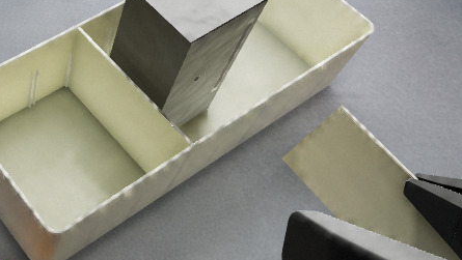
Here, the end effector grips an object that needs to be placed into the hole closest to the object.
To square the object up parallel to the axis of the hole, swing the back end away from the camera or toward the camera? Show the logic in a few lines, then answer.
If it were straight, the object would be seen about 83° from end-on
It's seen about 87° from end-on
Its back end leans 87 - 83 = 4° away from the camera, so its leading end points toward the camera
Answer: Toward

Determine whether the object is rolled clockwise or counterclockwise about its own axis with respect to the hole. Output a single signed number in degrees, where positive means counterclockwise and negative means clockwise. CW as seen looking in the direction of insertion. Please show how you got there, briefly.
Across its leading end, its midline runs from [282, 157] to [341, 105]
Matched to the hole, that would run from [284, 155] to [338, 107]
So it's rolled about 5° clockwise
Answer: -5

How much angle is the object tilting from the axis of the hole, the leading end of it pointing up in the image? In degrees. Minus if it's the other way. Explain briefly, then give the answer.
Leading end at [309, 133]
50 mm back along its center line: [370, 195]
If it were straight, that would be at [374, 192]
The difference has a component of 4.7 px down in the image
At about 1.75 px/mm, that's 4.7 / 1.75 = 2.7 mm
Its back end leans asin(2.7 / 50) = 3° that way, so its leading end points up in the image
Answer: 3

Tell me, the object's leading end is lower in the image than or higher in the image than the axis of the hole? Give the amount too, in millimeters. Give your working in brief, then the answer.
Leading end at [309, 133], hole at [231, 57]
Gap along the axis ≈ 68.4 mm
Pushed straight in, it lands at [232, 61]
Its miss has a component of 2.3 px down in the image
Scale that way ≈ 1.55 px/mm
Offset = 2.3 / 1.55 = 1.5 mm
Answer: Lower, 1.5 mm

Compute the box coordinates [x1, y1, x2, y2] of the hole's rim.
[212, 21, 252, 89]
